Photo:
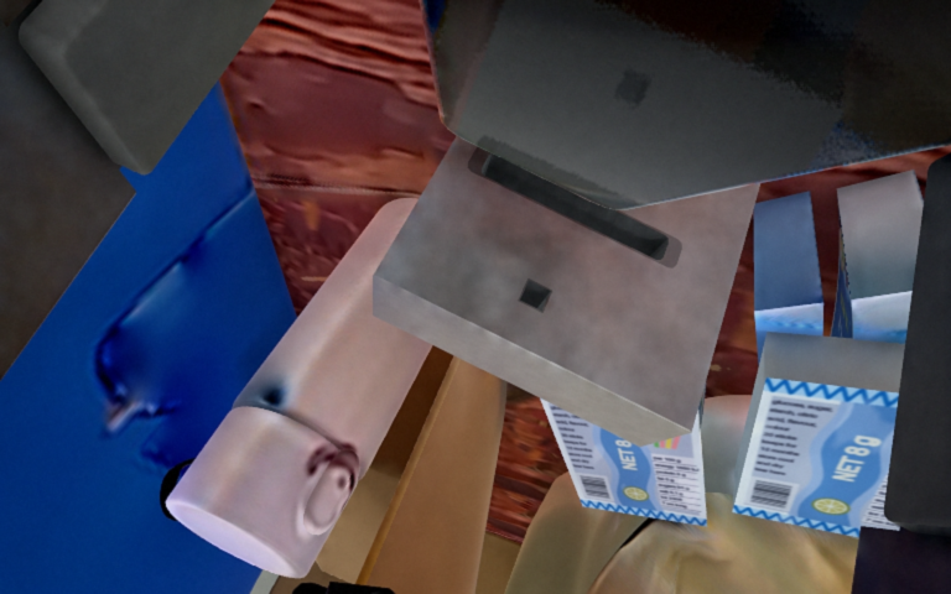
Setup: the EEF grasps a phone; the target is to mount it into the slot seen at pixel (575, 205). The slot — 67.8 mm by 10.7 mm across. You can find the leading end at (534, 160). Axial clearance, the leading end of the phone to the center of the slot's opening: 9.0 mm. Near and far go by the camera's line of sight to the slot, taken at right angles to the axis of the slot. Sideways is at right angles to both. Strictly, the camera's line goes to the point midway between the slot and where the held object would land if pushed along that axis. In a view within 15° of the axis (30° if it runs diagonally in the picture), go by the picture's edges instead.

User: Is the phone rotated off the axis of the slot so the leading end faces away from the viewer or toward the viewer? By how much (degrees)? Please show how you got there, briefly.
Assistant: If it were straight, the phone would be seen about 39° from end-on
It's seen about 14° from end-on
Its back end leans 39 - 14 = 25° toward the viewer, so its leading end points away from the viewer
Answer: Away, 25°

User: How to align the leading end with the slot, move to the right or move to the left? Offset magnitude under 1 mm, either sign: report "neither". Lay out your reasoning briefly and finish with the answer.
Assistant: Leading end at (534, 160), slot at (575, 205)
Gap along the axis ≈ 9.0 mm
Pushed straight in, it lands at (527, 175)
Its miss has a component of 56.7 px to the left
Scale that way ≈ 2.96 px/mm
Offset = 56.7 / 2.96 = 19.2 mm
Answer: Right

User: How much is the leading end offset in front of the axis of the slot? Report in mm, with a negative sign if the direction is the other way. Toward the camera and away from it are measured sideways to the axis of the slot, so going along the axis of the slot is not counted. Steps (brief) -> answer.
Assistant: Leading end at (534, 160), slot at (575, 205)
Gap along the axis ≈ 9.0 mm
Pushed straight in, it lands at (527, 175)
Its miss has a component of 3.8 px away from the viewer
Scale that way ≈ 2.44 px/mm
Offset = 3.8 / 2.44 = 1.6 mm
Answer: -1.6

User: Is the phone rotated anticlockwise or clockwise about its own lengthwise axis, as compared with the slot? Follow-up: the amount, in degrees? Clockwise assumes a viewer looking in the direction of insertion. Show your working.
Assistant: Across its leading end, its midline runs from (458, 122) to (608, 196)
Matched to the slot, that would run from (459, 119) to (607, 199)
So it's rolled about 2° anticlockwise
Answer: Anticlockwise, 2°
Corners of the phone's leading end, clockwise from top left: (463, 110), (614, 184), (603, 208), (452, 134)
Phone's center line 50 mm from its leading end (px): (569, 118)
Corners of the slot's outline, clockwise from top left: (491, 150), (670, 237), (661, 262), (478, 173)
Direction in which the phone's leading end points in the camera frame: [-0.06, -0.05, 1.00]
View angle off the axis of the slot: 37°
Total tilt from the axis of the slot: 25°
